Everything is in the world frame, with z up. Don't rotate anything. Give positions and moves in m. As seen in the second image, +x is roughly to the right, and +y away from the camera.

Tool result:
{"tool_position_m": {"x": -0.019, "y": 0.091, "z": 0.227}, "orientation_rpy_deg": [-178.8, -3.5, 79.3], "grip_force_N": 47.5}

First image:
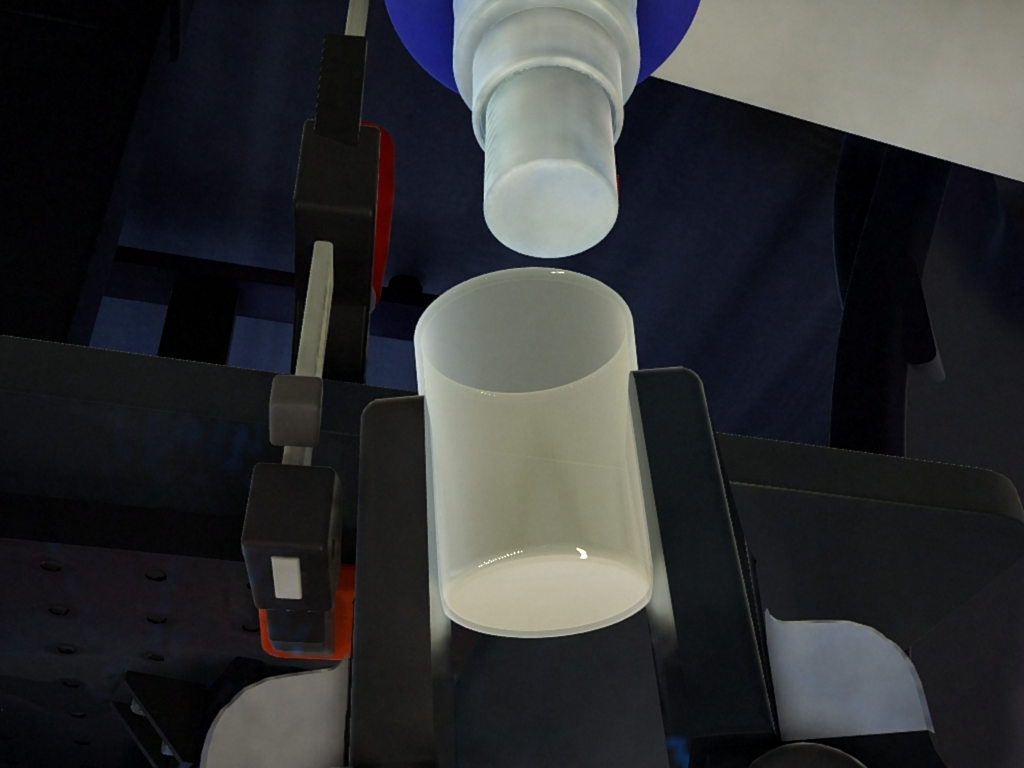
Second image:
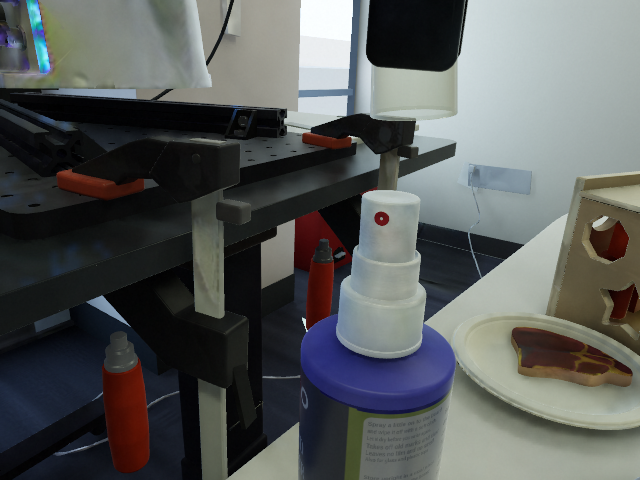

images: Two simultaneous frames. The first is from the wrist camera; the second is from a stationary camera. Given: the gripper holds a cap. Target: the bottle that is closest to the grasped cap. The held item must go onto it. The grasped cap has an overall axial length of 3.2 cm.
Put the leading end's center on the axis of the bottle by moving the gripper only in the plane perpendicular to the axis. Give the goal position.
{"x": -0.023, "y": 0.088, "z": 0.227}
